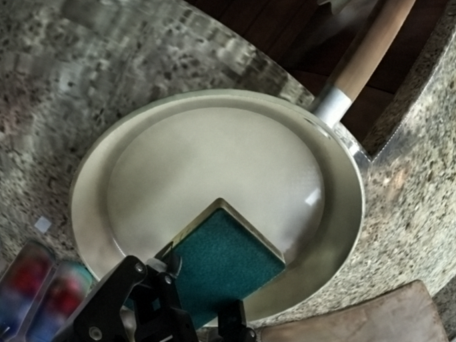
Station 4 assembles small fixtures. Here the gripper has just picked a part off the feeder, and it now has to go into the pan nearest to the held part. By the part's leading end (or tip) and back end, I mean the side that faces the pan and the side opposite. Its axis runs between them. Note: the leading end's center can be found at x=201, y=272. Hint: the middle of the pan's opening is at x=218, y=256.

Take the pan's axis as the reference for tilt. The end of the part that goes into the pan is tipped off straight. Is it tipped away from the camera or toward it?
away
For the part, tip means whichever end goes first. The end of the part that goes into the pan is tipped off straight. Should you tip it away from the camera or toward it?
toward
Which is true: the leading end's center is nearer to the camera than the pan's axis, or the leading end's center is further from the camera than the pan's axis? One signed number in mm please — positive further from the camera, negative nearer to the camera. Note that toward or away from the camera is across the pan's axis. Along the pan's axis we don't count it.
-14.2
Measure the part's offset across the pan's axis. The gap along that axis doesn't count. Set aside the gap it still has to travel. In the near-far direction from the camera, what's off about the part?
It's too near the camera.
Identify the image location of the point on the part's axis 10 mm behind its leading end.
x=201, y=280
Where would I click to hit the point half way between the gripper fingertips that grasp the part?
x=201, y=271
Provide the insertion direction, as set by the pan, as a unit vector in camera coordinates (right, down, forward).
[0.02, -0.48, 0.88]
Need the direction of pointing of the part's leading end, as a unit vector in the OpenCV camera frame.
[0.01, -0.33, 0.95]
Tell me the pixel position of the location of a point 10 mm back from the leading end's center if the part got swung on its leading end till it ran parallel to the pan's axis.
x=200, y=282
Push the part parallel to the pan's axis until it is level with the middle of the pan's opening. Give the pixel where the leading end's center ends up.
x=201, y=245
